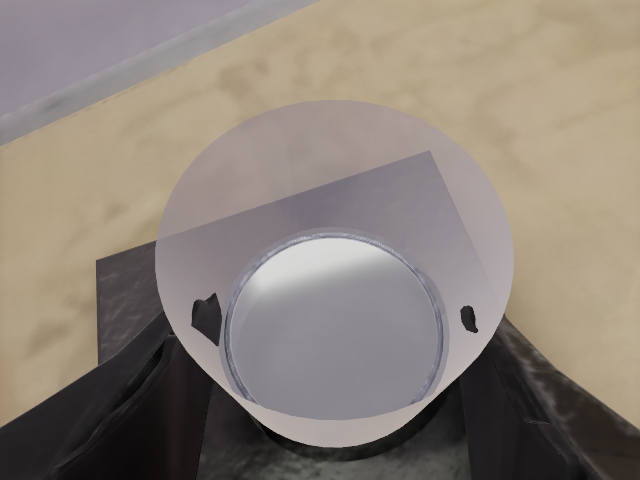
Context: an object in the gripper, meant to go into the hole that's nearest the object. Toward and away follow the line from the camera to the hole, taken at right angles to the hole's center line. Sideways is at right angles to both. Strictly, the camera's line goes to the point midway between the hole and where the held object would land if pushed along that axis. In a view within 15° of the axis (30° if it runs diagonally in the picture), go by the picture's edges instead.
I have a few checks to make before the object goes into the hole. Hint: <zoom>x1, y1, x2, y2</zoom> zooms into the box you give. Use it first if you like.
<zoom>120, 100, 500, 480</zoom>
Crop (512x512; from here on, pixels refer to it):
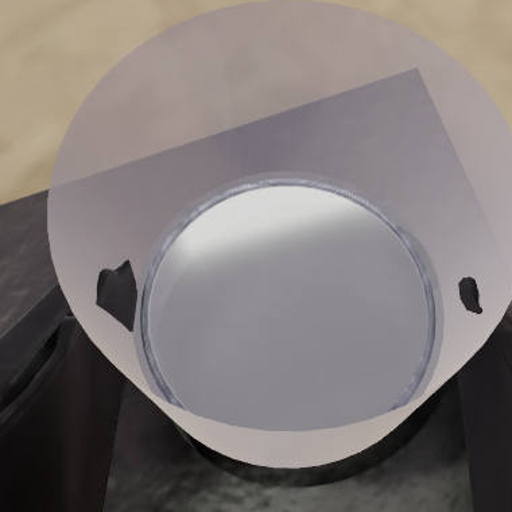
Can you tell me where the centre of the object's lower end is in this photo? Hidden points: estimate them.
(287, 310)
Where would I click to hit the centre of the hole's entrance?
(300, 331)
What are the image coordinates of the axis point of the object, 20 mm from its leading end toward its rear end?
(287, 265)
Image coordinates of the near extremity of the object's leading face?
(351, 457)
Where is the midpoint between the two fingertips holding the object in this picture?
(288, 247)
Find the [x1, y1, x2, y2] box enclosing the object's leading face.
[133, 175, 441, 469]
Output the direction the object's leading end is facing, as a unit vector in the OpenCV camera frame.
[0.02, 0.46, 0.89]
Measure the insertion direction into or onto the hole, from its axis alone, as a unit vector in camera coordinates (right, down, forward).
[0.22, 0.55, 0.80]
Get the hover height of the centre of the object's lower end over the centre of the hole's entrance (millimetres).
10
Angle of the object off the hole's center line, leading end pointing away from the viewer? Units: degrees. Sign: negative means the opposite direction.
11
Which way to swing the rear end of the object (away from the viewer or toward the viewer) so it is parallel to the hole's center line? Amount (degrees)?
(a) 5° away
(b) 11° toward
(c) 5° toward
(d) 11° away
d
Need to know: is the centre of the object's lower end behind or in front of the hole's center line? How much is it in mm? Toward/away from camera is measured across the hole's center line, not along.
1 mm in front
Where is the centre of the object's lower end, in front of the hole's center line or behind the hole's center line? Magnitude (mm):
1 mm in front
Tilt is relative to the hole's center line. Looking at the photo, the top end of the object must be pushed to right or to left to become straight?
left
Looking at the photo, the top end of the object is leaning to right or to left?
right
